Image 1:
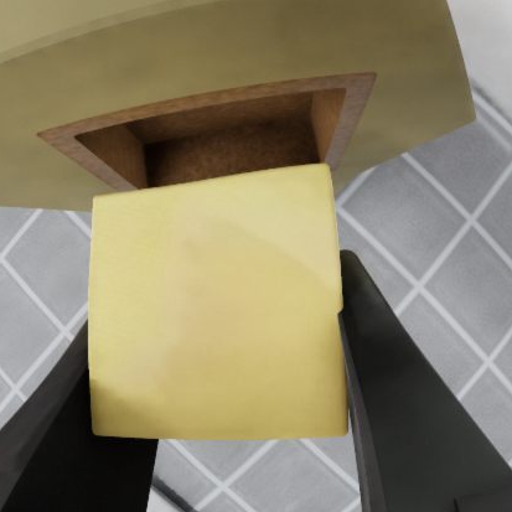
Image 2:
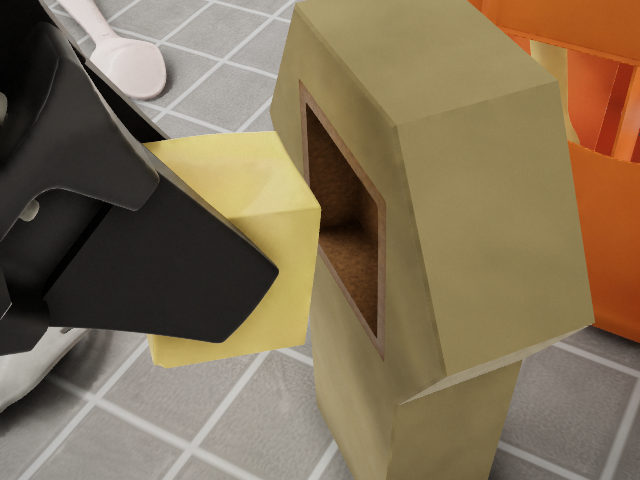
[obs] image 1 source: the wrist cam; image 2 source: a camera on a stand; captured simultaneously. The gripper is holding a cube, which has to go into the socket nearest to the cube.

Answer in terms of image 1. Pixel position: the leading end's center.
(233, 215)
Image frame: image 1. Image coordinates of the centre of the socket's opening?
(225, 152)
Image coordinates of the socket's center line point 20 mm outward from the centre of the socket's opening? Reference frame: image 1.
(243, 264)
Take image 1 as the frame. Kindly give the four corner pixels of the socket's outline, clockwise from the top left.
(71, 136), (354, 82), (321, 168), (148, 197)
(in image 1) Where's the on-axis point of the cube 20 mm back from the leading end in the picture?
(238, 332)
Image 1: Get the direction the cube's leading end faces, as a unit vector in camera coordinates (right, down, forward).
[-0.03, -0.98, 0.20]
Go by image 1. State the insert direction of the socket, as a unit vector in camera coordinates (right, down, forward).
[-0.15, -0.99, 0.06]
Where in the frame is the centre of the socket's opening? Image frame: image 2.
(341, 220)
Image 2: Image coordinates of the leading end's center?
(294, 234)
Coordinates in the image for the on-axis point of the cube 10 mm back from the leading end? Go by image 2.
(251, 239)
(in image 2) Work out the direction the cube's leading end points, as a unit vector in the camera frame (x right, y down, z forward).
[0.95, -0.11, 0.30]
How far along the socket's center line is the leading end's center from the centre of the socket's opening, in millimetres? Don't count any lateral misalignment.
11.5 mm
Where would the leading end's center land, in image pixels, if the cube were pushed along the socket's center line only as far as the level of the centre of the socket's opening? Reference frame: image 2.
(340, 220)
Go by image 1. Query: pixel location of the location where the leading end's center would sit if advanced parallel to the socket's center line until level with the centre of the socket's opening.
(222, 153)
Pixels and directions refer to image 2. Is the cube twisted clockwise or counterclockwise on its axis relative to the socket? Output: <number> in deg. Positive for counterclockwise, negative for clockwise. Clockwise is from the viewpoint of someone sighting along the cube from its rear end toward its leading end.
+7.2
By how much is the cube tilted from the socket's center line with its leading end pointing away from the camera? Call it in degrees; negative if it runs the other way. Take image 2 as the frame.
+2.3
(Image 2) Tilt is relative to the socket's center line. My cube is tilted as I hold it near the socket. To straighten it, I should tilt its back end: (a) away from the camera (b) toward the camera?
a
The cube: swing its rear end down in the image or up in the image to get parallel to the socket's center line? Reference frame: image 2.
Down
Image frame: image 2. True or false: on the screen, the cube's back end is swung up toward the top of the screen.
True
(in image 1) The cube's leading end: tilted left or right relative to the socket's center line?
Right
